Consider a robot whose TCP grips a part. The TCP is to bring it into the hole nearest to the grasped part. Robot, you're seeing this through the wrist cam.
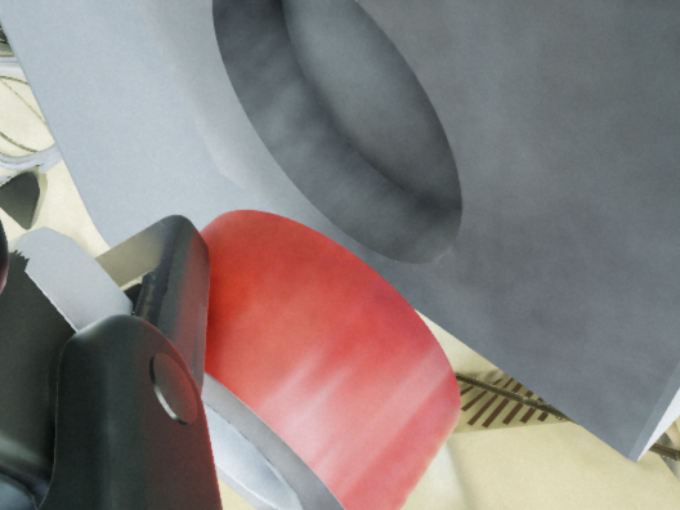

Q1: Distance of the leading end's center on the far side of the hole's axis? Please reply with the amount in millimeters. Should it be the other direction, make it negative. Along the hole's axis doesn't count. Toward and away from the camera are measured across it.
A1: 10

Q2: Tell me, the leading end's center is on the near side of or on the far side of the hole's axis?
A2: Far side

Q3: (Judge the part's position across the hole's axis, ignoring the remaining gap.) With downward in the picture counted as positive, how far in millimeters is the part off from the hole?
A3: +24 mm

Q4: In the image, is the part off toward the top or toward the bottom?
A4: Bottom

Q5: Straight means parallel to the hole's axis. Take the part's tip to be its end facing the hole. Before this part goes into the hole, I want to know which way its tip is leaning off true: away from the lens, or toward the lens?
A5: Away from the lens

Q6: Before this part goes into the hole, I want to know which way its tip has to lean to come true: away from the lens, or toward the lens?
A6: Toward the lens

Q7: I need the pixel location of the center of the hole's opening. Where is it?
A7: (324, 130)

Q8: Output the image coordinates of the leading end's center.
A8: (318, 335)

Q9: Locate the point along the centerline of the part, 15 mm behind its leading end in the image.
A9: (261, 400)

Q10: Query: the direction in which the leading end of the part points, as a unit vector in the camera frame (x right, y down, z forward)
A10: [0.62, -0.66, 0.41]

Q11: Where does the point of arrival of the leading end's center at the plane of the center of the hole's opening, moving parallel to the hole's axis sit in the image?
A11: (401, 261)

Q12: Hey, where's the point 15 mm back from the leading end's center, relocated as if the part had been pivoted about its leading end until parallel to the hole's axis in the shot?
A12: (251, 395)
